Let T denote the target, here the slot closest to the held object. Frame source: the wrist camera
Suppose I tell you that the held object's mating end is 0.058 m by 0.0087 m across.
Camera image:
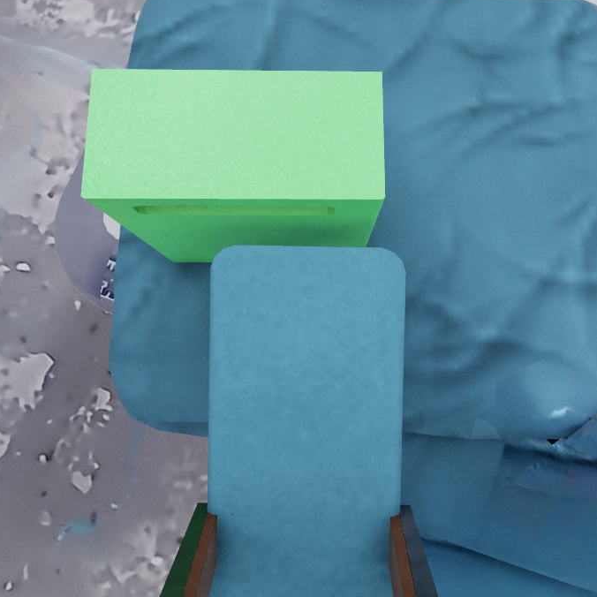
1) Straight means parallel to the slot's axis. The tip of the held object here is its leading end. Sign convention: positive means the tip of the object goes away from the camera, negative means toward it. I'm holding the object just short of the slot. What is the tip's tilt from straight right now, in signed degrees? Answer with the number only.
-13

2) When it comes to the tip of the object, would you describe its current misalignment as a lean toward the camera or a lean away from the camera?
Toward

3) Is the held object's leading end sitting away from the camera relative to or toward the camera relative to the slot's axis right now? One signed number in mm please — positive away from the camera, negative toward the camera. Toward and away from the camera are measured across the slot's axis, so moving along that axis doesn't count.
+1

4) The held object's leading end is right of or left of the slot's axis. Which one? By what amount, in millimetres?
Right, 22 mm
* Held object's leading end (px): (309, 246)
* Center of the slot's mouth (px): (235, 210)
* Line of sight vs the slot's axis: 74°
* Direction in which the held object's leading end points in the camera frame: [0.02, -1.00, -0.04]
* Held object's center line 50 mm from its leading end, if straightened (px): (308, 419)
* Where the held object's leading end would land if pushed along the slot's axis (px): (309, 212)
